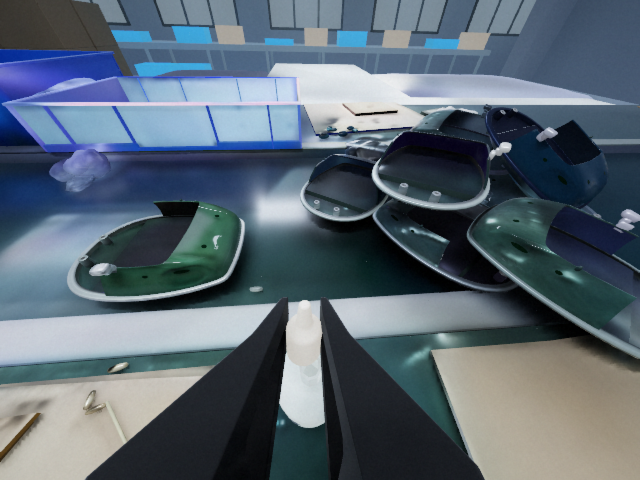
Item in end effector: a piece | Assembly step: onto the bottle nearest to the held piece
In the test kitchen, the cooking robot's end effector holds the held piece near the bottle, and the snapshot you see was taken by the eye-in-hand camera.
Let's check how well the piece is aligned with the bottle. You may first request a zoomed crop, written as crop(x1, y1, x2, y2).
crop(250, 270, 380, 400)
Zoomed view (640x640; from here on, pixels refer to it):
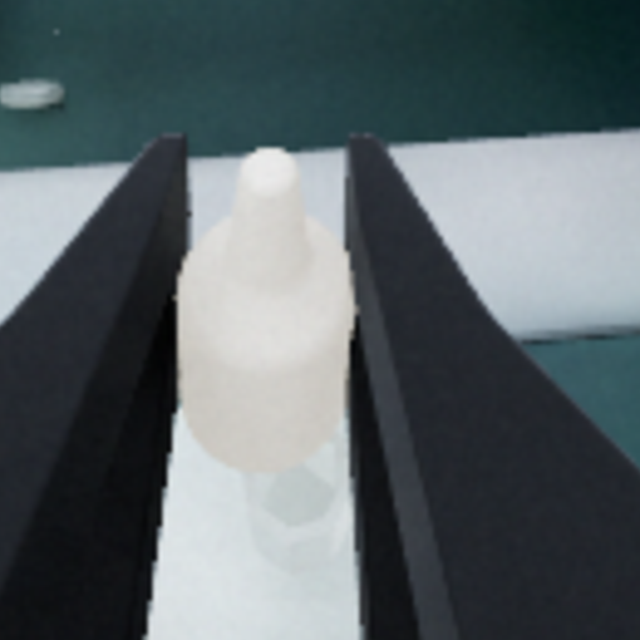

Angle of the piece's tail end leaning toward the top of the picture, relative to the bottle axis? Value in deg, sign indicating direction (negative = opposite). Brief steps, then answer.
Lower end at (265, 382)
30 mm back along its center line: (259, 206)
If it were straight, that would be at (252, 256)
The difference has a component of 51.9 px toward the top of the picture
At about 11.81 px/mm, that's 51.9 / 11.81 = 4.4 mm
Its tail end leans asin(4.4 / 30) = 8° that way, so its lower end points toward the bottom of the picture
So: 8

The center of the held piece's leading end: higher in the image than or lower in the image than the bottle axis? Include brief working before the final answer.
Lower end at (265, 382), bottle at (297, 476)
Gap along the axis ≈ 20.9 mm
Pushed straight on, it lands at (271, 444)
Its miss has a component of 31.9 px toward the top of the picture
Scale that way ≈ 9.84 px/mm
Offset = 31.9 / 9.84 = 3.2 mm
So: higher

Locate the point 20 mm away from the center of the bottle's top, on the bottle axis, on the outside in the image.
(294, 421)

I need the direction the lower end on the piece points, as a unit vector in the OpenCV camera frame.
[-0.03, 0.80, 0.60]

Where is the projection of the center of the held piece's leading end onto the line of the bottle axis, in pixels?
(294, 418)
